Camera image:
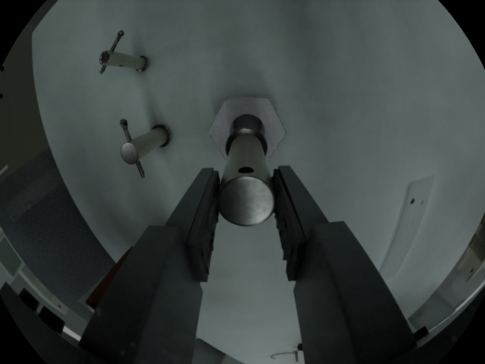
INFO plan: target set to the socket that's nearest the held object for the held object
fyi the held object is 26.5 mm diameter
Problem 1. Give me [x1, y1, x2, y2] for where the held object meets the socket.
[190, 100, 330, 240]
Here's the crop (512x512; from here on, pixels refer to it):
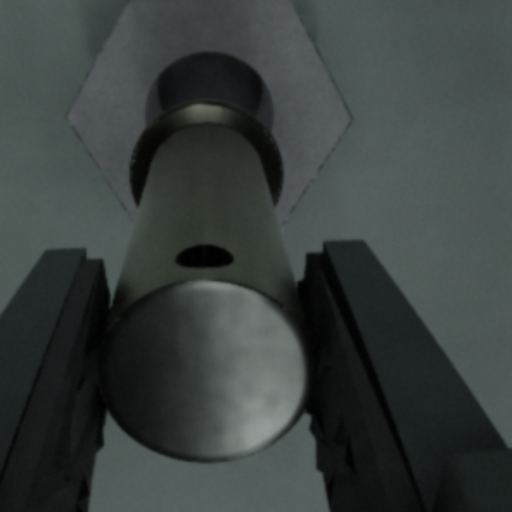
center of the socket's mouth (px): (209, 115)
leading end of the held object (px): (206, 172)
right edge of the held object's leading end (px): (281, 173)
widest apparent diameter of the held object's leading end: 151 px
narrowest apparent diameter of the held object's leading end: 144 px
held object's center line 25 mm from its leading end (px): (206, 222)
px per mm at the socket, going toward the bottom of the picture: 4.5
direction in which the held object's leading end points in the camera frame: [0.02, -0.45, 0.89]

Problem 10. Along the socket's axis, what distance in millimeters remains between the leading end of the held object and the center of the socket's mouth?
Hard to tell from nearly end-on: roughly 20 to 36 mm. A side view would help.
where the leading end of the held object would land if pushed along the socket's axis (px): (207, 134)

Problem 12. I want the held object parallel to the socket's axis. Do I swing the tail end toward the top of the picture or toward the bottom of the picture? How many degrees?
0°

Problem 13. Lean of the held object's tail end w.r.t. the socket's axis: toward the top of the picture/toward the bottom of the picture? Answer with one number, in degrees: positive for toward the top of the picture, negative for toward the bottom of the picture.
0

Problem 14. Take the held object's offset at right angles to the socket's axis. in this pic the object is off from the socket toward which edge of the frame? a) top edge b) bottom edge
b
